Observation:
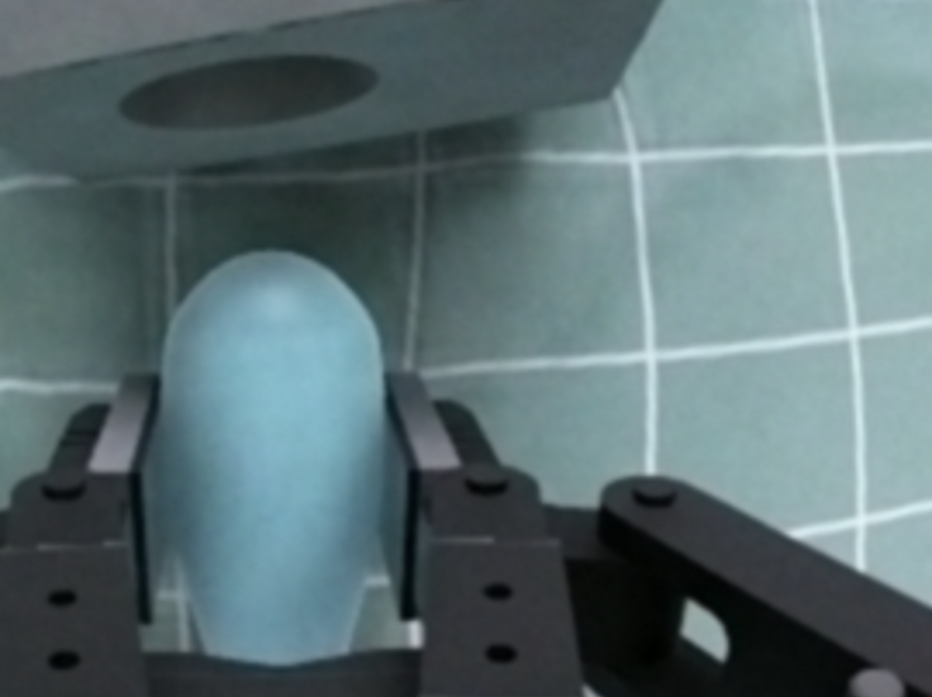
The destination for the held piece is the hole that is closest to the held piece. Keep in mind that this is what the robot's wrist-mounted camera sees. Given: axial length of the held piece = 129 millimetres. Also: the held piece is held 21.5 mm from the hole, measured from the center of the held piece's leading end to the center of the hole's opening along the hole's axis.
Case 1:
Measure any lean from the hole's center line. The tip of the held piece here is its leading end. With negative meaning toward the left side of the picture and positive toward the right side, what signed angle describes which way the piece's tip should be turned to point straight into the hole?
-6°

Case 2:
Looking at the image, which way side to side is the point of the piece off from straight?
Right

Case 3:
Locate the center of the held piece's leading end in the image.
[269, 251]

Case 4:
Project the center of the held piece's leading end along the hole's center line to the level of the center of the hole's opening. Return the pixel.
[251, 105]

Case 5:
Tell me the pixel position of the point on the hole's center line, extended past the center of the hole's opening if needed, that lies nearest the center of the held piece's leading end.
[268, 247]
